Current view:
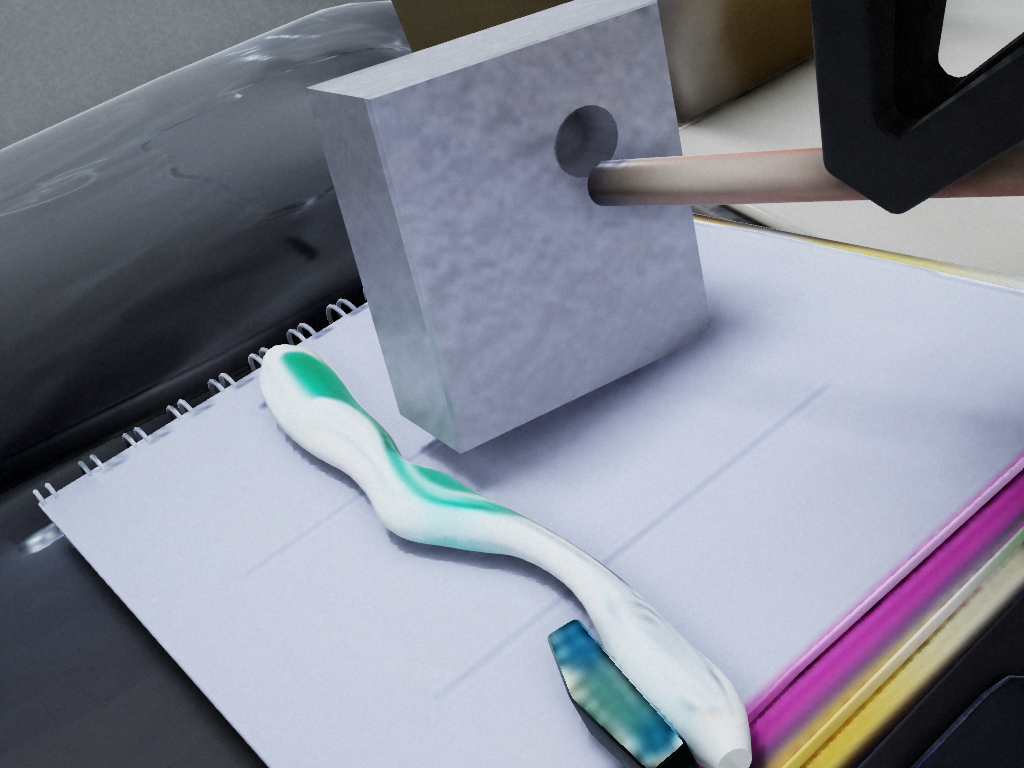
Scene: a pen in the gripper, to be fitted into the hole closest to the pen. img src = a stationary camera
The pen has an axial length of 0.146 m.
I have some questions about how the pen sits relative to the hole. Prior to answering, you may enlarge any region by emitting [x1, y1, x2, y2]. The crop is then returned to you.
[470, 50, 730, 310]
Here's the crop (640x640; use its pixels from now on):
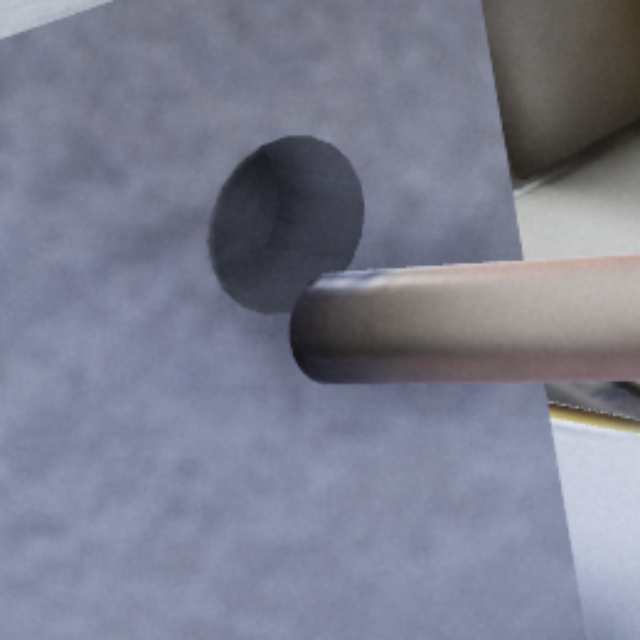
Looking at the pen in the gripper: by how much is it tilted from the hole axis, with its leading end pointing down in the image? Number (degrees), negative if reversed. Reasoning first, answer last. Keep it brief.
Leading end at (329, 328)
30 mm back along its center line: (630, 316)
If it were straight, that would be at (568, 382)
The difference has a component of 77.6 px up in the image
At about 14.26 px/mm, that's 77.6 / 14.26 = 5.4 mm
Its back end leans asin(5.4 / 30) = 10° that way, so its leading end points down in the image
=> 10
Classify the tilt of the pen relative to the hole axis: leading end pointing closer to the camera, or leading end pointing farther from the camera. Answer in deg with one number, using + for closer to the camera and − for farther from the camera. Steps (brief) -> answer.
If it were straight, the pen would be seen about 35° from end-on
It's seen about 46° from end-on
Its back end leans 46 - 35 = 11° farther from the camera, so its leading end points closer to the camera
=> 11
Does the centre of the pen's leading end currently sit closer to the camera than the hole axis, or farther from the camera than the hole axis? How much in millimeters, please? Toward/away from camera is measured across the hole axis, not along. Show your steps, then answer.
Leading end at (329, 328), hole at (287, 225)
Gap along the axis ≈ 3.1 mm
Pushed straight in, it lands at (307, 323)
Its miss has a component of 39.2 px farther from the camera
Scale that way ≈ 10.38 px/mm
Offset = 39.2 / 10.38 = 3.8 mm
=> 3.8 mm farther
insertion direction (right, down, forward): [-0.50, -0.26, 0.82]
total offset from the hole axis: 8.1 mm
